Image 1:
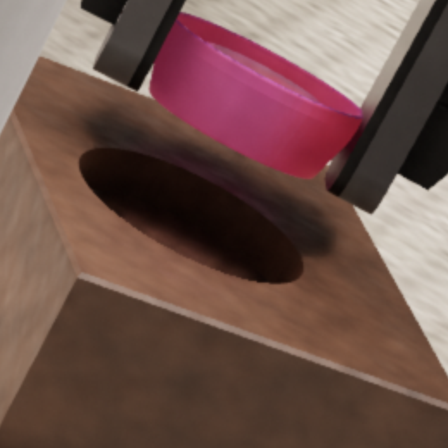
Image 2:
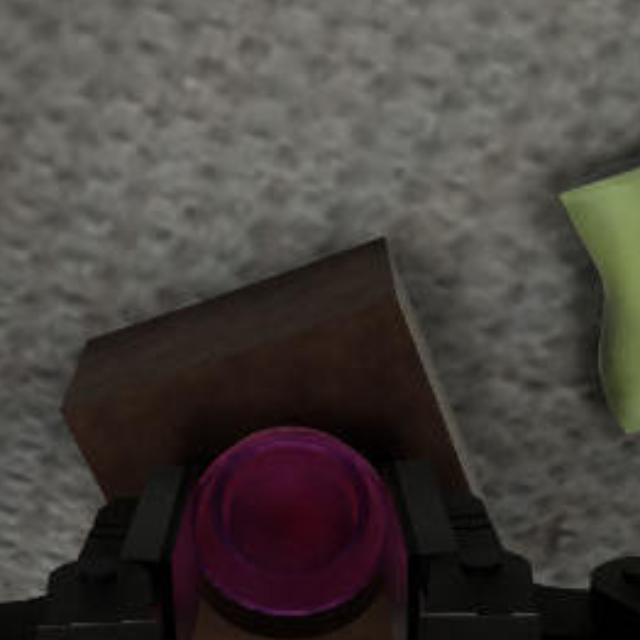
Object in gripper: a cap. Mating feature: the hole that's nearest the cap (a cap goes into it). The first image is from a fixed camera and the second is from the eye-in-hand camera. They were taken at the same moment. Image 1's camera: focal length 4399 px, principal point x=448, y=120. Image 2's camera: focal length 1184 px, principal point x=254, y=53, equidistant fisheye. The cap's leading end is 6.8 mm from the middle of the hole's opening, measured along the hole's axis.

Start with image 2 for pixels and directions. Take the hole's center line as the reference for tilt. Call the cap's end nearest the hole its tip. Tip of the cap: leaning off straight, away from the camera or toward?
Away
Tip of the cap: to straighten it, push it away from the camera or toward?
Toward
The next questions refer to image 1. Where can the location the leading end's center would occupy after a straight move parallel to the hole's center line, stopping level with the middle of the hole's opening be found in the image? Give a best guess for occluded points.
x=208, y=176
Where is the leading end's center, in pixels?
x=230, y=134
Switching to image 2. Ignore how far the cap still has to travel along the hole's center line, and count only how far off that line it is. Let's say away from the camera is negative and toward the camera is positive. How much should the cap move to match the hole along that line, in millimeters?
-17.8 mm
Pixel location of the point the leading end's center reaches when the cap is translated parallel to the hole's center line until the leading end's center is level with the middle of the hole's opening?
x=290, y=477
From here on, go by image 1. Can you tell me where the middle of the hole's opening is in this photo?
x=191, y=214
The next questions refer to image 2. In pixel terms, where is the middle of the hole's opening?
x=289, y=566
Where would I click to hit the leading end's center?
x=290, y=500
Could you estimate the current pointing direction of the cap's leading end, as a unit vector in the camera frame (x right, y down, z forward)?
[0.03, -0.04, 1.00]
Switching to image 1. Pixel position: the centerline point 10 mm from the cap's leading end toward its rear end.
x=266, y=68
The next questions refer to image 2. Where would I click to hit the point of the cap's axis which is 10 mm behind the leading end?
x=290, y=527
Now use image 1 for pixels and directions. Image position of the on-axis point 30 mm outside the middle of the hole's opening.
x=295, y=18
